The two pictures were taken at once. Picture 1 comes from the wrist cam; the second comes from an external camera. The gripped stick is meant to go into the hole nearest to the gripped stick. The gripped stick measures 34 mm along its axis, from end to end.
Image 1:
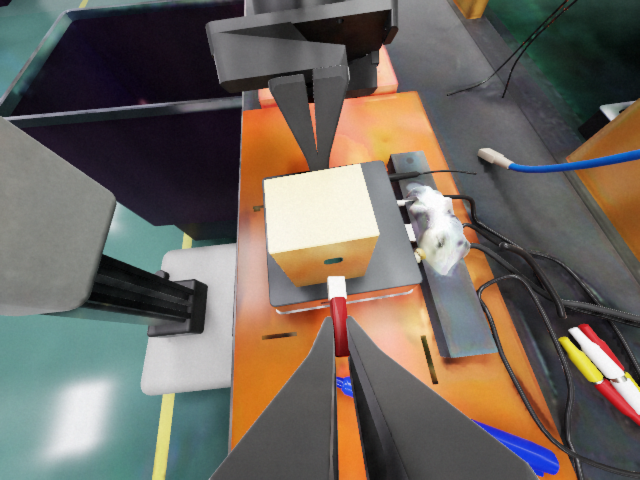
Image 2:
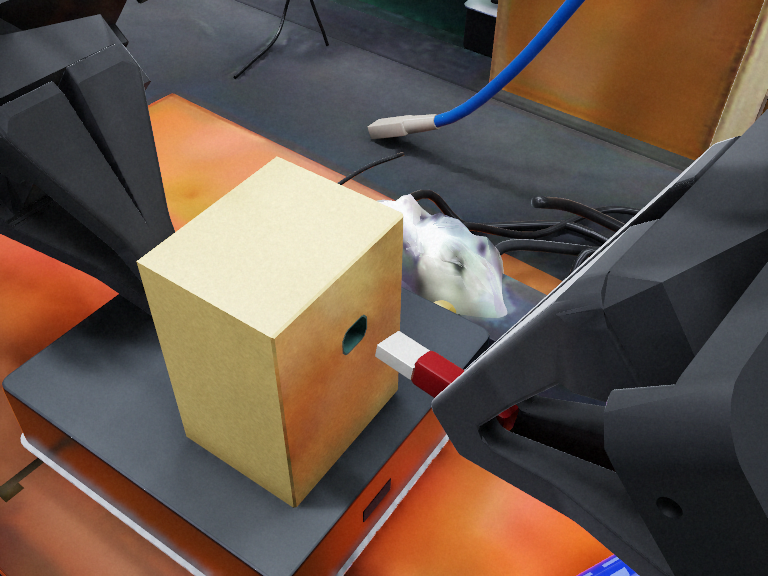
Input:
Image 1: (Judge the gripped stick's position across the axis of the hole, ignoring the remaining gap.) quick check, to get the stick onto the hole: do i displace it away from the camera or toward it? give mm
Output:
away from the camera, 3.8 mm

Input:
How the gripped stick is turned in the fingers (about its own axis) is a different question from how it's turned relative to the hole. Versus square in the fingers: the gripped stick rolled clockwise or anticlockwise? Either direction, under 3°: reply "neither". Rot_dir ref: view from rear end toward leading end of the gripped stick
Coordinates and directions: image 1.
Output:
clockwise

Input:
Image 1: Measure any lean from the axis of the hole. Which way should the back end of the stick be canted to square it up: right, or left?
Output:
It should be canted right.

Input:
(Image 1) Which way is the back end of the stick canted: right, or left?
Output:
It's canted left.
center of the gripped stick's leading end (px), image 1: (335, 277)
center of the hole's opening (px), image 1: (333, 261)
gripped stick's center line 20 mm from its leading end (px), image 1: (339, 321)
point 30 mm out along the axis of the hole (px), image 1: (344, 322)
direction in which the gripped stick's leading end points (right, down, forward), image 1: [-0.05, -0.92, 0.39]
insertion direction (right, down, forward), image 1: [-0.15, -0.90, 0.40]
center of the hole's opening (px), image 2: (354, 335)
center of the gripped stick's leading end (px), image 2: (386, 343)
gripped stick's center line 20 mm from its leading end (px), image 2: (457, 389)
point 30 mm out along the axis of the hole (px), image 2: (464, 393)
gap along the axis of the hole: 9.4 mm
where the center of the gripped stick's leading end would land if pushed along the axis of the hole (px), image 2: (353, 325)
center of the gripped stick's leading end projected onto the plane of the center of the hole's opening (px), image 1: (332, 258)
